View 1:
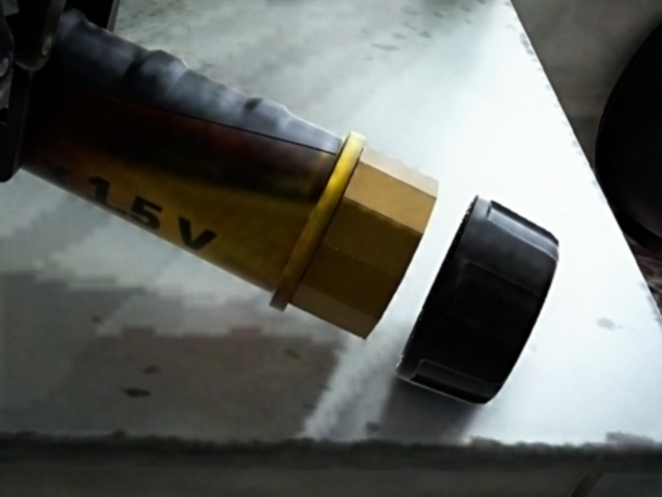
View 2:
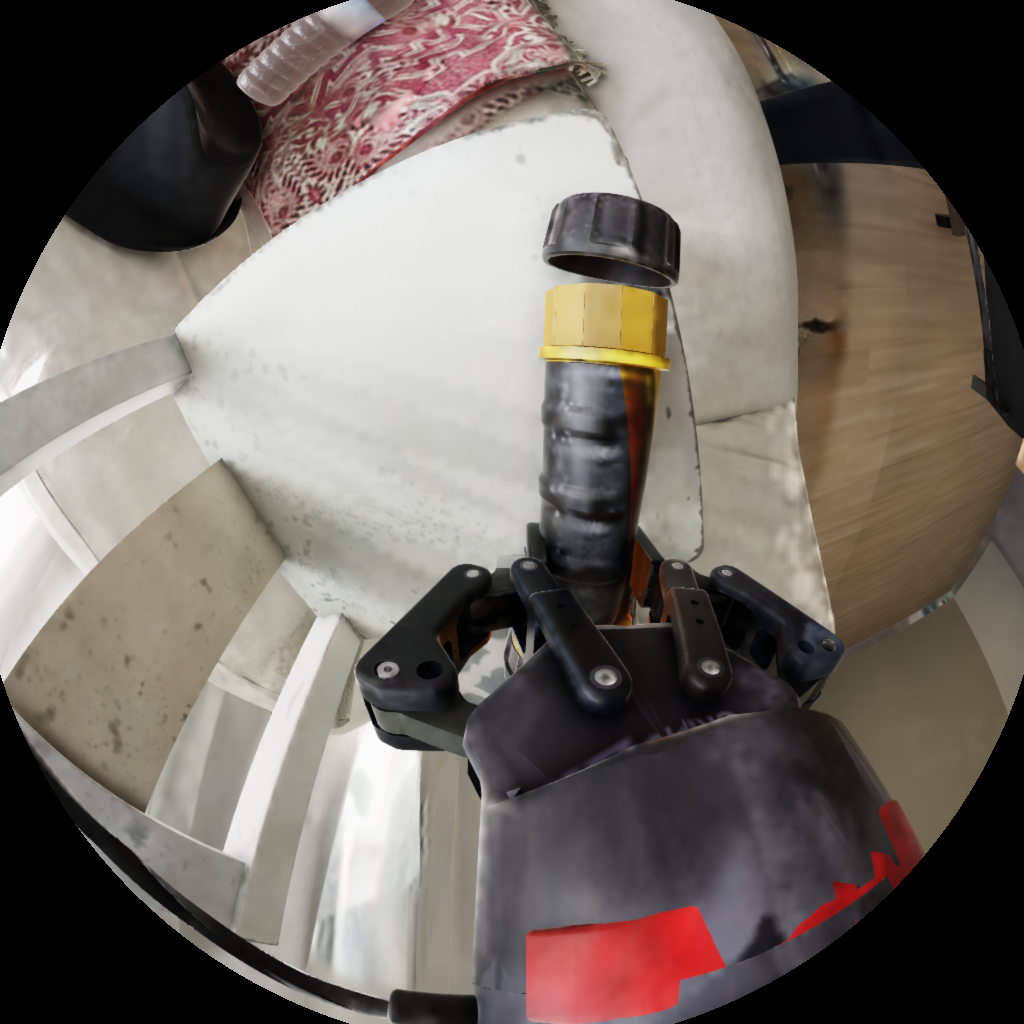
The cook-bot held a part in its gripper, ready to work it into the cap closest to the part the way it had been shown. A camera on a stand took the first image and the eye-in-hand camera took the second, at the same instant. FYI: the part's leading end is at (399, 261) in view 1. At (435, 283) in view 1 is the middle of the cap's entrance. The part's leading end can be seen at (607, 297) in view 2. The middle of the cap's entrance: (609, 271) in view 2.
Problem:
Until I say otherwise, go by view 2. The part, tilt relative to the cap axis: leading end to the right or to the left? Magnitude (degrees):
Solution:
Left, 7°
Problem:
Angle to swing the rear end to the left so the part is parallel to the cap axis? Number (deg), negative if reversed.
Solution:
7
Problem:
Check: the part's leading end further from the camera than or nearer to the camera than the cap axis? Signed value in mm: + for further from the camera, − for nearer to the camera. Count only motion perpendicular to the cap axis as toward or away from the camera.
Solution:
-2
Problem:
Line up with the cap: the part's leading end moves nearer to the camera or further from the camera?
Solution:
Further
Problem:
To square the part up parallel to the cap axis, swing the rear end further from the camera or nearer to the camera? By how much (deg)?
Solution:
Further, 5°
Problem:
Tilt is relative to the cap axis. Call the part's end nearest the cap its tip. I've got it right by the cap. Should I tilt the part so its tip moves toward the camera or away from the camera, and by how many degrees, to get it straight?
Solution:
Tip toward the camera, 5°
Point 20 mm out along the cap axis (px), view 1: (365, 252)
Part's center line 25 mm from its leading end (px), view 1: (313, 220)
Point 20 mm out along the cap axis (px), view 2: (601, 319)
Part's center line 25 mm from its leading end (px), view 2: (604, 360)
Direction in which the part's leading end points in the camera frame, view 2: [0.03, -0.92, -0.38]
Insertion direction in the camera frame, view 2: [0.12, -0.87, -0.48]
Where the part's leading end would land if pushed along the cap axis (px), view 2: (611, 270)
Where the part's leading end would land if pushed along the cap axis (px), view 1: (437, 278)
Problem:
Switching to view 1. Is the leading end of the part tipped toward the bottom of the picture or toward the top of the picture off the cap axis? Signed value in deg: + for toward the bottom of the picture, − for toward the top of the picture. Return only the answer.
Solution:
1
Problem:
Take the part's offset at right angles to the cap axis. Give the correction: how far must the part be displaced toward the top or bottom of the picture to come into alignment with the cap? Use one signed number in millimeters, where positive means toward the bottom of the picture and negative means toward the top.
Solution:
+2 mm
